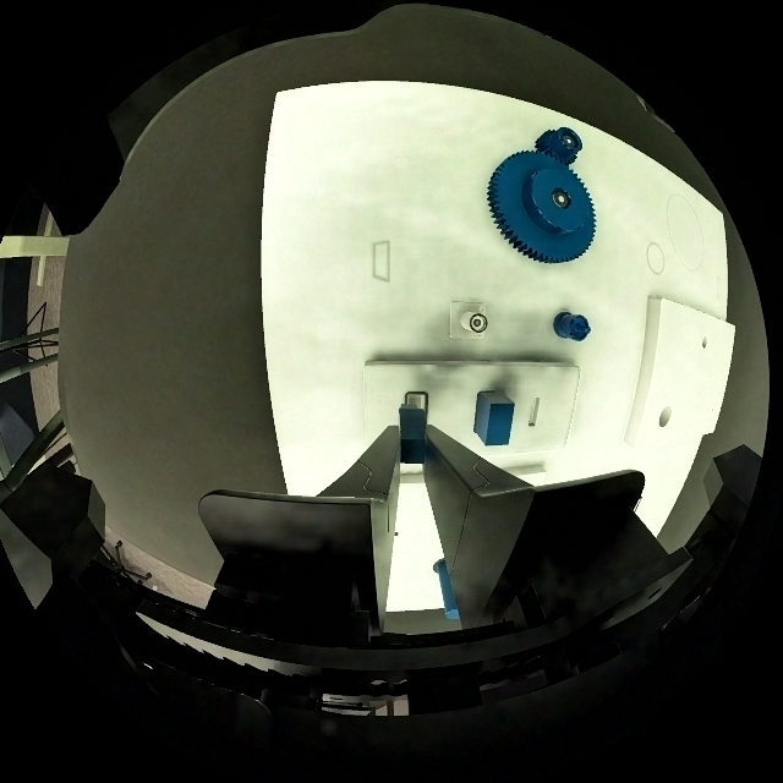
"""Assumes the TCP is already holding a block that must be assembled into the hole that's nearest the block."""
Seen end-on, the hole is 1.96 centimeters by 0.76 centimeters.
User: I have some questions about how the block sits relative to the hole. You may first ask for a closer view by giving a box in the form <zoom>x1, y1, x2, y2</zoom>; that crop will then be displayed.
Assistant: <zoom>340, 320, 470, 450</zoom>
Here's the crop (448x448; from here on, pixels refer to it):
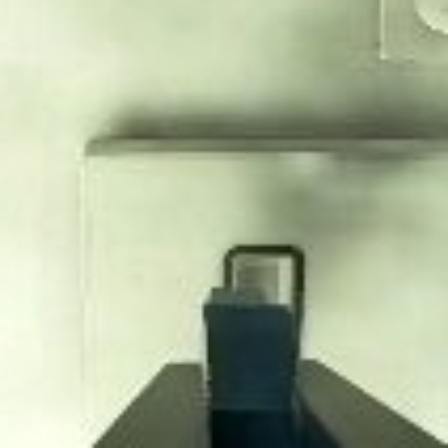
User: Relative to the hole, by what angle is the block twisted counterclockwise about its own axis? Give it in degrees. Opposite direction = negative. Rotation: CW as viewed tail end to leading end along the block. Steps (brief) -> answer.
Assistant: Across its leading end, its midline runs from (205, 356) to (259, 358)
Matched to the hole, that would run from (205, 358) to (259, 357)
So it's rolled about 3° clockwise
Final answer: -3
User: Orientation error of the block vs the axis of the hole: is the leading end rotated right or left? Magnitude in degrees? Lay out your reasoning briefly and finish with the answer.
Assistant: Leading end at (232, 357)
20 mm back along its center line: (247, 429)
If it were straight, that would be at (247, 434)
The difference has a component of 1.6 px right
At about 9.38 px/mm, that's 1.6 / 9.38 = 0.2 mm
Its tail end leans asin(0.2 / 20) = 1° that way, so its leading end points left
Final answer: left, 1 degree
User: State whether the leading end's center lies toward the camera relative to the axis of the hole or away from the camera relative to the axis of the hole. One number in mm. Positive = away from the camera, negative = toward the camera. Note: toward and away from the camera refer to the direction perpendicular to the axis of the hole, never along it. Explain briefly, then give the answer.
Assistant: Leading end at (232, 357), hole at (262, 324)
Gap along the axis ≈ 14.7 mm
Pushed straight in, it lands at (223, 314)
Its miss has a component of 19.2 px toward the camera
Scale that way ≈ 6.62 px/mm
Offset = 19.2 / 6.62 = 2.9 mm
Final answer: -2.9
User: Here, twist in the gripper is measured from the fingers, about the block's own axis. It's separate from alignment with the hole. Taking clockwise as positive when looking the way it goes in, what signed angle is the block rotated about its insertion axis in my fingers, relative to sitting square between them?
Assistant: 3°
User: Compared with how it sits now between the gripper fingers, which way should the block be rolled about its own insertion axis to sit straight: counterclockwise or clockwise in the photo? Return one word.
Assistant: counterclockwise
